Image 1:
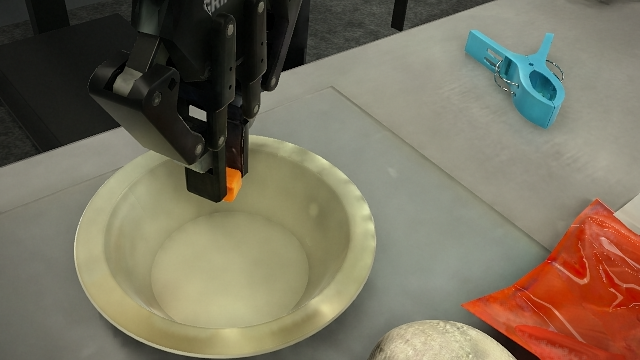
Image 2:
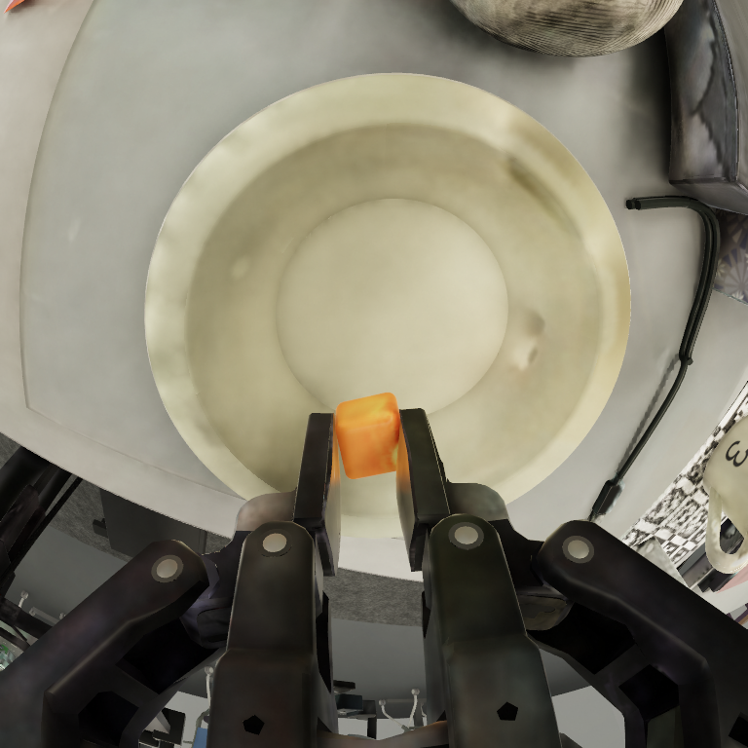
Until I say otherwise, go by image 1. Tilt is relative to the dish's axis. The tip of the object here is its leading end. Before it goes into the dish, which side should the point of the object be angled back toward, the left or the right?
It should be angled back toward the left.
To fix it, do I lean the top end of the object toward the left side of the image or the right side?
Right side
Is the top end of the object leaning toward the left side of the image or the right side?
Left side
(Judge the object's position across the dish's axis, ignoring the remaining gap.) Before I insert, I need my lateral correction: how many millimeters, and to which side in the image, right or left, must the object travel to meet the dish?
4.0 mm, right
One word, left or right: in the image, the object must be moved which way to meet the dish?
right
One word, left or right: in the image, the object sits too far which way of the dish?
left
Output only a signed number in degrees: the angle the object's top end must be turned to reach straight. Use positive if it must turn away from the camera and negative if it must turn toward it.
-4
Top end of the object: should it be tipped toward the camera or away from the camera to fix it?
toward
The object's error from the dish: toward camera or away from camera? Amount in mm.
Away from camera, 17.5 mm.
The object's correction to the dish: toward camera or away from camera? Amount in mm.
Toward camera, 17.5 mm.
